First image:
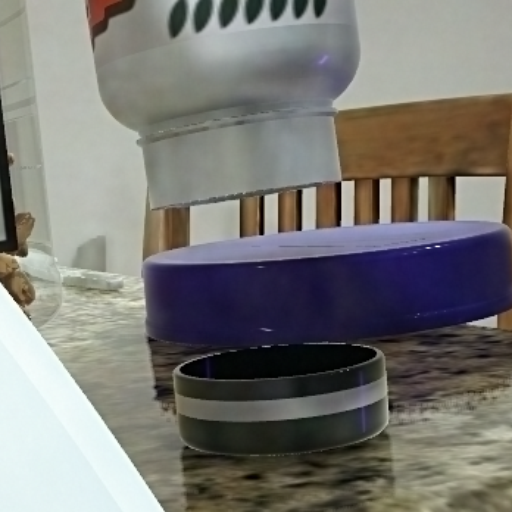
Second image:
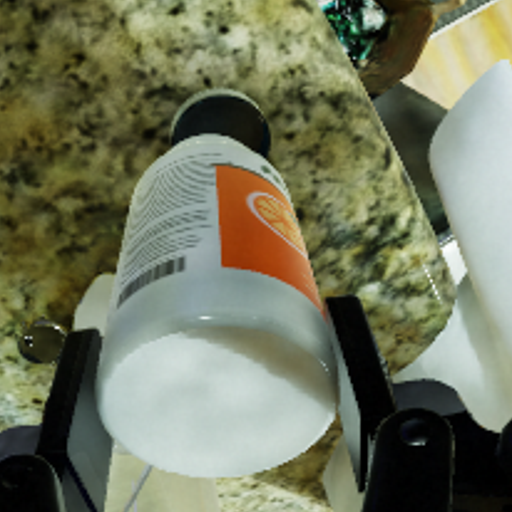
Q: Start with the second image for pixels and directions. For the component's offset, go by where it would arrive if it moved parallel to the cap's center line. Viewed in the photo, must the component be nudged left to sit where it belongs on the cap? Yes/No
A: No
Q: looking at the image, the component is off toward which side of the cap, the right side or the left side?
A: the left side
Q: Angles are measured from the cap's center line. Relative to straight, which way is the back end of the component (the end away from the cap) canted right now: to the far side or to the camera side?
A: Far side
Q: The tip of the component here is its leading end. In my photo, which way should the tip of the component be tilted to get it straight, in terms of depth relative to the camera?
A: Away from the camera
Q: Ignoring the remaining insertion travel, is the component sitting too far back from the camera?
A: Yes.
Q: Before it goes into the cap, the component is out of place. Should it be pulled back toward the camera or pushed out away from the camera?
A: Pulled back
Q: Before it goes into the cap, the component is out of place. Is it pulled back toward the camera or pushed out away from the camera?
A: Pushed out
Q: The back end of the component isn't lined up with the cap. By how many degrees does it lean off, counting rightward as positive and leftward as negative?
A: -4°
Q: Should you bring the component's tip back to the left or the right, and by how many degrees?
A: The left, 4°
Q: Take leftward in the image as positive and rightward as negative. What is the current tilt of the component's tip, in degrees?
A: -4°
